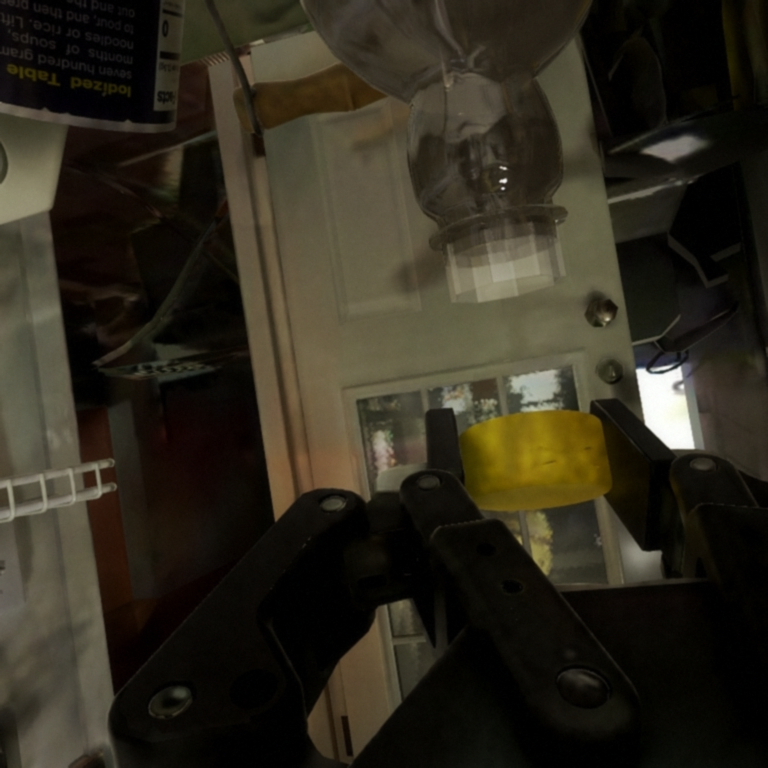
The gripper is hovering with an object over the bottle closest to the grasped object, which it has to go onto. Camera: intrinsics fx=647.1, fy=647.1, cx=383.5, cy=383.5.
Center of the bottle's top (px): (507, 290)
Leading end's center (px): (528, 432)
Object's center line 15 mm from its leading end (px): (537, 493)
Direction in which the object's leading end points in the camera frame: [-0.06, -0.93, 0.36]
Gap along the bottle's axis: 36 mm
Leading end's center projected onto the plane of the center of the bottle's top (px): (504, 289)
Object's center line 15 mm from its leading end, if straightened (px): (538, 493)
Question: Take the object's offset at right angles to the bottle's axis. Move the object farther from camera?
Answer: Yes
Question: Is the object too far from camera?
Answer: No
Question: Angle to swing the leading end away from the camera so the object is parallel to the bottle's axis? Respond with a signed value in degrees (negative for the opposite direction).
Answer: -19
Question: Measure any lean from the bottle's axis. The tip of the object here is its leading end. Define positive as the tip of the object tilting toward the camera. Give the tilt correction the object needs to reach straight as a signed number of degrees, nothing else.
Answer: 19
